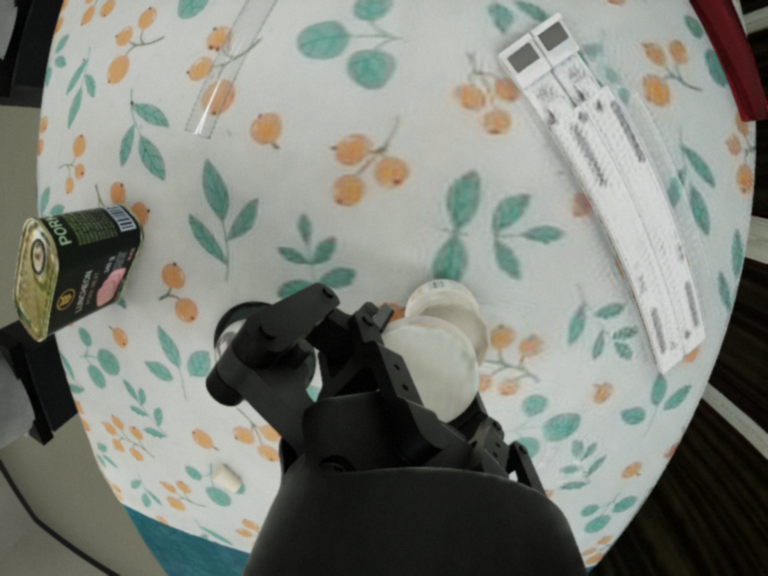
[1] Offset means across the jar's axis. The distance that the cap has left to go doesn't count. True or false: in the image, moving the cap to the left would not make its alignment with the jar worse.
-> False
